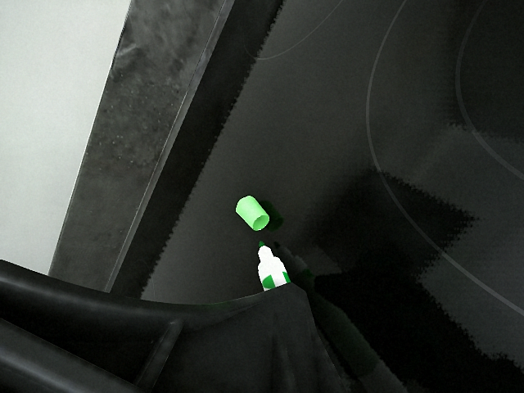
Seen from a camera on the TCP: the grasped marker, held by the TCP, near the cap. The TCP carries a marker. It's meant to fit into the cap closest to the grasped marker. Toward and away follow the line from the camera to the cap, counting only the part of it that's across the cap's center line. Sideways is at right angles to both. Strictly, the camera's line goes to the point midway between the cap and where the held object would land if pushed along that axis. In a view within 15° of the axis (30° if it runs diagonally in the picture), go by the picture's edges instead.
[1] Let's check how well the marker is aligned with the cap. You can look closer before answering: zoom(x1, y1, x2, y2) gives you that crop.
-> zoom(220, 190, 320, 290)
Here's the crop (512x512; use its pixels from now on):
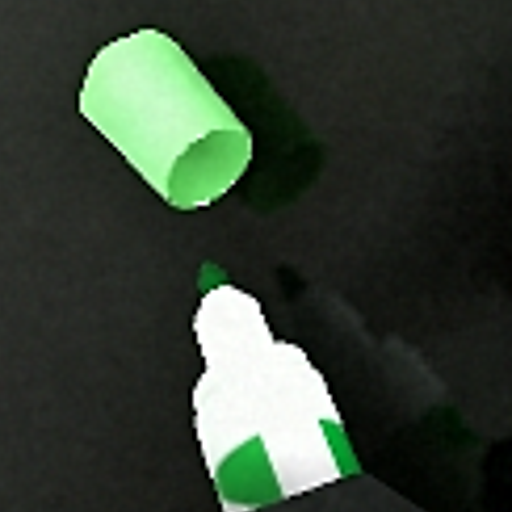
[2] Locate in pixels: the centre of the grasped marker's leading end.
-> (206, 264)
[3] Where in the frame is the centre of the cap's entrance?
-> (208, 167)
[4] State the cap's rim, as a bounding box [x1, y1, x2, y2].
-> [167, 128, 248, 205]
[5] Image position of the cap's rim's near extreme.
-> (191, 144)
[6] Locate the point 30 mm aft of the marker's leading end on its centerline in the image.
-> (279, 455)
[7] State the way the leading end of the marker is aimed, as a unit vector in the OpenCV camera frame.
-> [-0.30, -0.63, 0.72]
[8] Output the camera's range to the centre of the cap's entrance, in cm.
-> 15.1 cm
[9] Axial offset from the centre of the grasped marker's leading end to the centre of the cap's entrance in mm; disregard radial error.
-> 8 mm
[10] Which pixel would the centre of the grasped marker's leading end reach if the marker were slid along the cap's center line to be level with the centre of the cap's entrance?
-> (177, 227)
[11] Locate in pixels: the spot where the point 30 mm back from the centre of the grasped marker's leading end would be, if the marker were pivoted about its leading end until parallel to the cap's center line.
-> (335, 425)
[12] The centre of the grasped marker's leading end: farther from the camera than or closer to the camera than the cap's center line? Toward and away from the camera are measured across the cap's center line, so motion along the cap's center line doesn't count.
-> Farther
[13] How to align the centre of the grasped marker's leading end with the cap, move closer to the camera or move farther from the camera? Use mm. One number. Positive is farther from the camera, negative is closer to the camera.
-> -7
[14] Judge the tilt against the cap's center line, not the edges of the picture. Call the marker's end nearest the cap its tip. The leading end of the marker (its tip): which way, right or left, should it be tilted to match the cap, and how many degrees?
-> Left, 15°
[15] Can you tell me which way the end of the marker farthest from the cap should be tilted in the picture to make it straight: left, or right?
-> Right
